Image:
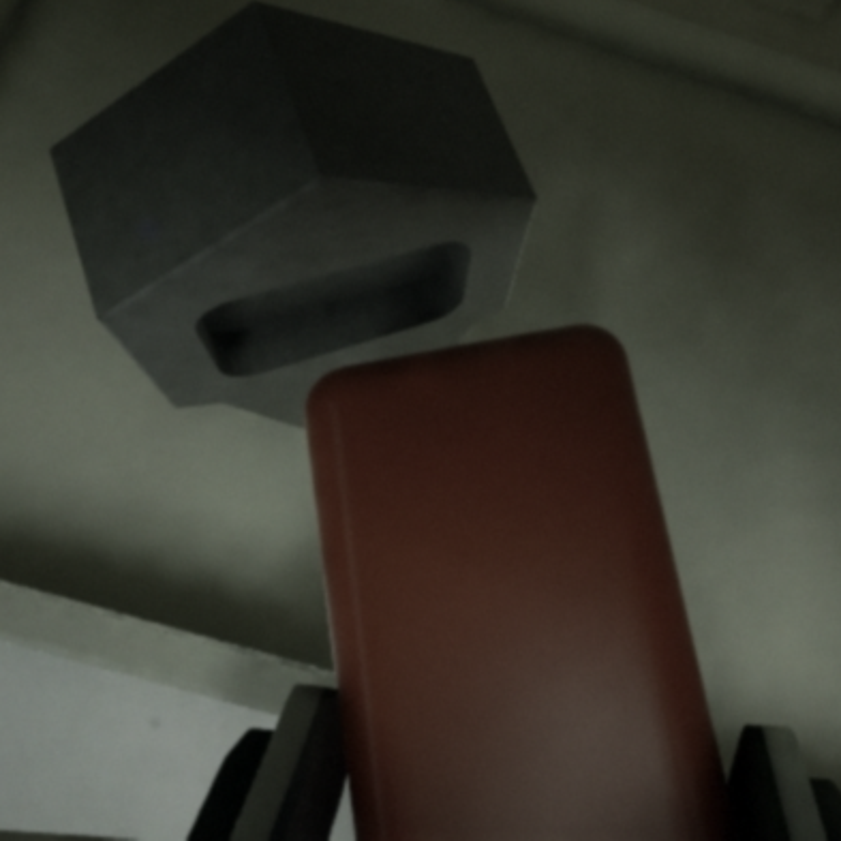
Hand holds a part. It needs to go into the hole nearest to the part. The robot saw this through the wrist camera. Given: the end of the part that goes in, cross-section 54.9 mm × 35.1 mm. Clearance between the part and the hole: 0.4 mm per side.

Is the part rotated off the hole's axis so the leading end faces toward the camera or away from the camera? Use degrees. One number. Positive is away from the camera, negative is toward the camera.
-1

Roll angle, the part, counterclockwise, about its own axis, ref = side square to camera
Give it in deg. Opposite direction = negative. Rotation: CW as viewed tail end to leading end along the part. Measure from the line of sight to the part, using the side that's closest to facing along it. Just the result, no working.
2

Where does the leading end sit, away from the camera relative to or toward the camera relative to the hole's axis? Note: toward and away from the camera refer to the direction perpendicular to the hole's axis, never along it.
Toward

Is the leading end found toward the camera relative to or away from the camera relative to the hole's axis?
Toward

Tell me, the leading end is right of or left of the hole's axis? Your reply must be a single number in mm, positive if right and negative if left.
18.5

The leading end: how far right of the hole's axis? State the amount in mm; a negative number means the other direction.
18.5

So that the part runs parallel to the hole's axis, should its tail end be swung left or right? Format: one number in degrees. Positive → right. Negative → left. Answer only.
11

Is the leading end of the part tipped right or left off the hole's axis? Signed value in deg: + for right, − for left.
11

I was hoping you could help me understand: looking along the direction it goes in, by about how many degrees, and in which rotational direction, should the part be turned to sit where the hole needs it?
11° clockwise

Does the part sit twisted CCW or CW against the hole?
It sits twisted 11° CCW.
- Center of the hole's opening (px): (343, 313)
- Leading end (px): (465, 363)
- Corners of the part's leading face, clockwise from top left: (312, 365), (600, 311), (590, 362), (353, 407)
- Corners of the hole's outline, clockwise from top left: (184, 313), (474, 233), (461, 312), (227, 383)
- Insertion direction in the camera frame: [-0.38, -0.90, 0.24]
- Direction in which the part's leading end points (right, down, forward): [-0.19, -0.95, 0.24]
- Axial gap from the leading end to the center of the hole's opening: 26.2 mm
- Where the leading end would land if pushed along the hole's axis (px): (416, 242)
